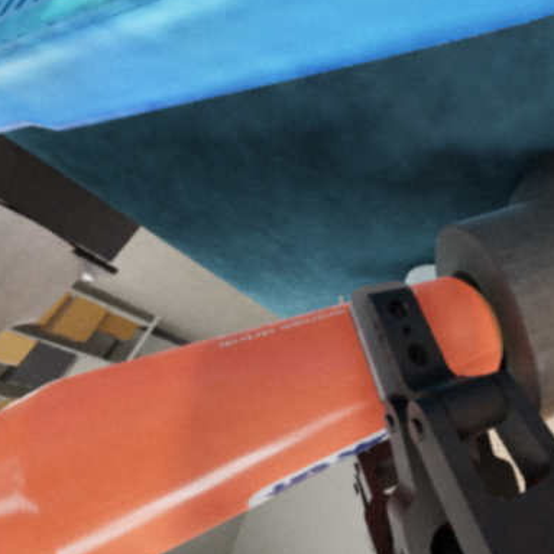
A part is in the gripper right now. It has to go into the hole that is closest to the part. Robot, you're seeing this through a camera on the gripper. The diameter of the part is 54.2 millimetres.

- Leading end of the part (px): (467, 329)
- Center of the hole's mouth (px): (474, 326)
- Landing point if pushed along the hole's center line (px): (481, 324)
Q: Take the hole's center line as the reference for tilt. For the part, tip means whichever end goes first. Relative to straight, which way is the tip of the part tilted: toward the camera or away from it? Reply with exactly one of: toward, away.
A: away
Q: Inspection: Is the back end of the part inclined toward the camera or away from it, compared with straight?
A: The back end is inclined 17° toward the camera.
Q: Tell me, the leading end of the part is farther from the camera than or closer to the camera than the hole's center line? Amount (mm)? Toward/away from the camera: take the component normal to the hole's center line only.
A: Can't tell exactly from this view: probably between 15.0 mm closer and 5.0 mm closer. A closer look or another angle would help.
